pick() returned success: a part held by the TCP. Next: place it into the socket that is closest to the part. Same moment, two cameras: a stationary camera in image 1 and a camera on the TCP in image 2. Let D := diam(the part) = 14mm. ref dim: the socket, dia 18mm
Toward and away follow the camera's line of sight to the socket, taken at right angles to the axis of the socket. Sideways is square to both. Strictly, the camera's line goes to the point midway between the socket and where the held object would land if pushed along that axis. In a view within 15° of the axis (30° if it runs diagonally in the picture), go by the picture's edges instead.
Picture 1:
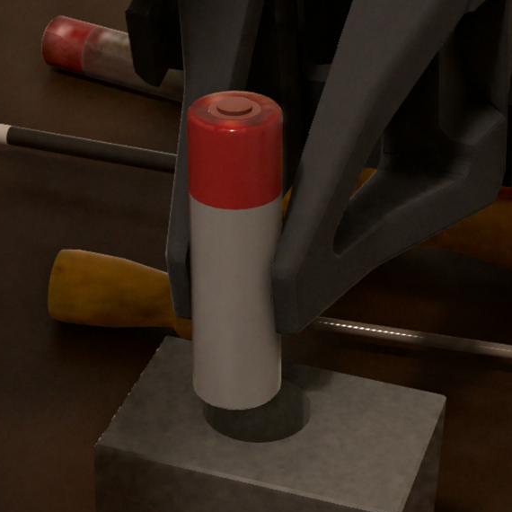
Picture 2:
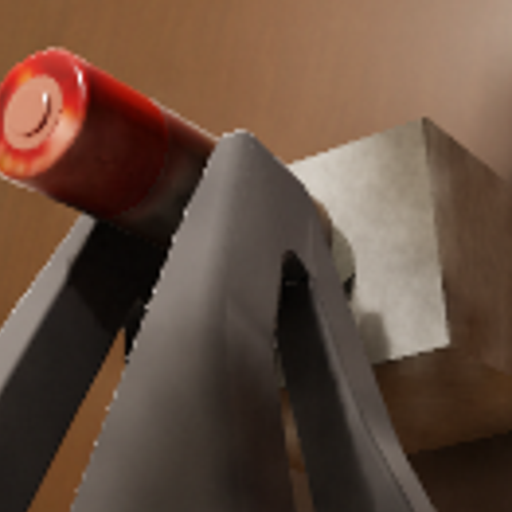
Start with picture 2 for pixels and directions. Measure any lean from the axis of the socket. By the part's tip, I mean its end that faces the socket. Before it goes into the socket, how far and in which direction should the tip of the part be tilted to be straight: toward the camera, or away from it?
3.9° toward the camera
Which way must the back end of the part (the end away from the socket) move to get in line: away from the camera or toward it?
Away from the camera
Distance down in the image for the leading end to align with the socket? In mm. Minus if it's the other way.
3.9
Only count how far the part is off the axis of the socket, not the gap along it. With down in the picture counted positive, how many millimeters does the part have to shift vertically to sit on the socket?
3.9 mm
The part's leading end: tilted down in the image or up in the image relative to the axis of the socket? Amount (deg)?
Up, 0.6 degrees
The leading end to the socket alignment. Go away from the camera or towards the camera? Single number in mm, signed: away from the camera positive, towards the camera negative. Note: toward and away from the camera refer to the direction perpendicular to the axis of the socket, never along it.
0.3
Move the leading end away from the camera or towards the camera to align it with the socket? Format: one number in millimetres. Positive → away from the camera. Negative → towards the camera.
0.3
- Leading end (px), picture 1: (237, 387)
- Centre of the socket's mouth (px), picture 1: (257, 407)
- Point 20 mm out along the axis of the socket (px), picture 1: (260, 307)
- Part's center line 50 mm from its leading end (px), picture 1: (234, 103)
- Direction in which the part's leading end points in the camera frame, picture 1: [-0.02, 0.87, 0.50]
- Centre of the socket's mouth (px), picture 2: (297, 281)
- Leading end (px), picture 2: (288, 243)
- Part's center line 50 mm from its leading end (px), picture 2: (26, 109)
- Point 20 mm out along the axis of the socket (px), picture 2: (205, 236)
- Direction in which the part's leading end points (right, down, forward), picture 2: [0.54, 0.27, 0.80]
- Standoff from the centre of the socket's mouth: 5.7 mm
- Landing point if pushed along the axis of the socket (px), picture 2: (312, 256)
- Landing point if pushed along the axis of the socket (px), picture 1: (236, 414)
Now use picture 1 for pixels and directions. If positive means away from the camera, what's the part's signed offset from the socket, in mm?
-2.0 mm
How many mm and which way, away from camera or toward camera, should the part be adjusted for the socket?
2.0 mm away from the camera.
